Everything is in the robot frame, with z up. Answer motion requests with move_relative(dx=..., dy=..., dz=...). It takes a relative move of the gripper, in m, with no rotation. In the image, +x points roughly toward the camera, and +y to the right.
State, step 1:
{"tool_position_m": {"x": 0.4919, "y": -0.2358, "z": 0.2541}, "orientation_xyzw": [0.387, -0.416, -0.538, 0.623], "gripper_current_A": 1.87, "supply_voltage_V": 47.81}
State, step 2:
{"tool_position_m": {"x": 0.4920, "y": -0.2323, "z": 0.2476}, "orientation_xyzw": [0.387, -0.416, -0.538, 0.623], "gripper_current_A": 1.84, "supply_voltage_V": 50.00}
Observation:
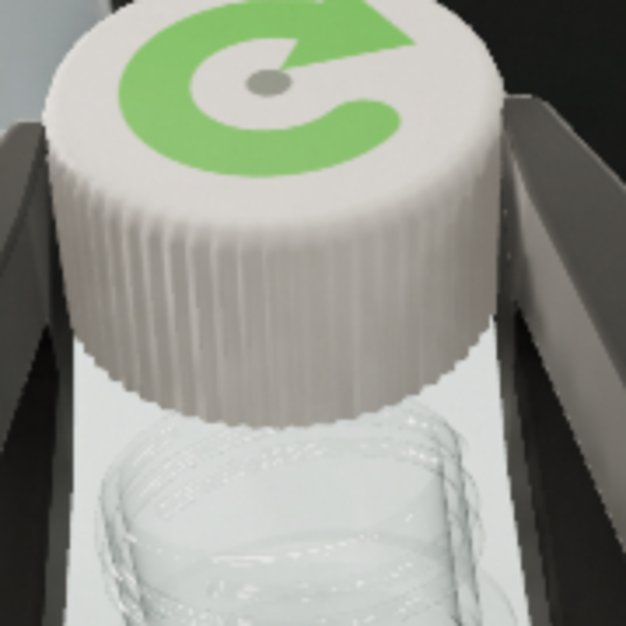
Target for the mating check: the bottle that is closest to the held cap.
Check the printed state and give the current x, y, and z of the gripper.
{"x": 0.4920, "y": -0.2323, "z": 0.2476}
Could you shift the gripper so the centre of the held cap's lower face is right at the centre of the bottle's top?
move_relative(dx=0.0000, dy=-0.0025, dz=-0.0156)
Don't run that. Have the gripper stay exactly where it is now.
move_relative(dx=0.0000, dy=0.0000, dz=0.0000)
